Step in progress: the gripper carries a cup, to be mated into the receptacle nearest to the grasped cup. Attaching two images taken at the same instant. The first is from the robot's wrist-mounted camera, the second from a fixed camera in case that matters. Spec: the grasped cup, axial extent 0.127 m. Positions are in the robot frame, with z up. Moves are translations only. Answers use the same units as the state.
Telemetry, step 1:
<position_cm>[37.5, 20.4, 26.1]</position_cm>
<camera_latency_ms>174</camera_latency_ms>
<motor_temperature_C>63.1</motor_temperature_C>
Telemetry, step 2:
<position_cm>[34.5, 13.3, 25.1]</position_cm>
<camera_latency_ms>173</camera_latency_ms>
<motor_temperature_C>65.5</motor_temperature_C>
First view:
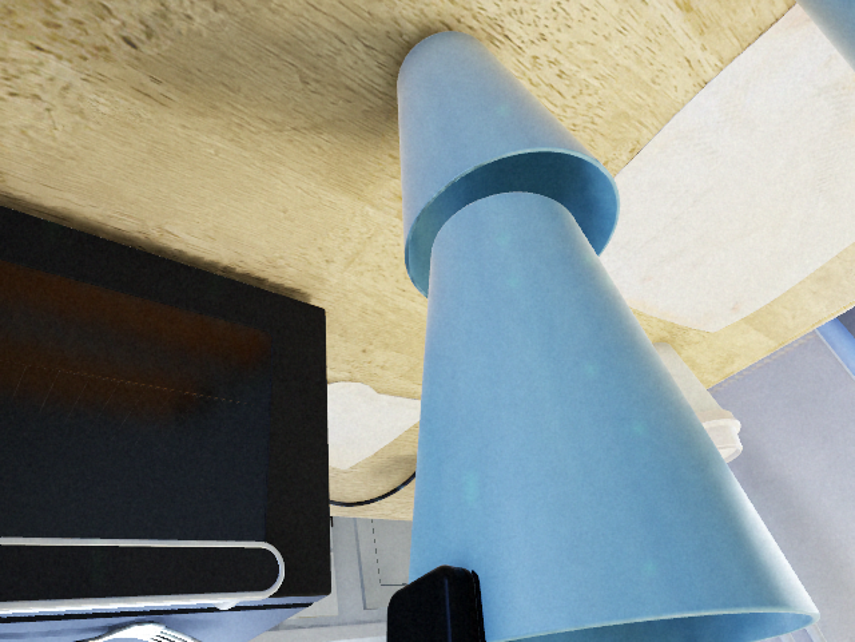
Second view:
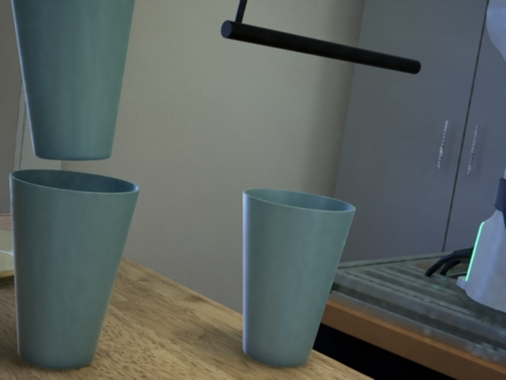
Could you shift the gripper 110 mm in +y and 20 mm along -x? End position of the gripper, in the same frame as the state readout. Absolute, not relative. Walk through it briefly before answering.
Now at [34.5, 13.3, 25.1]
Move by [-2.0, 11.0, 0.0]
x: 34.5 - 2.0 = 32.5
y: 13.3 + 11.0 = 24.3
z: 25.1 + 0.0 = 25.1
Answer: [32.5, 24.3, 25.1]

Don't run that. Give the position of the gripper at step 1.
[37.5, 20.4, 26.1]

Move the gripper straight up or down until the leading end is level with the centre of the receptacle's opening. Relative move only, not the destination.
[0.0, 0.0, -1.3]
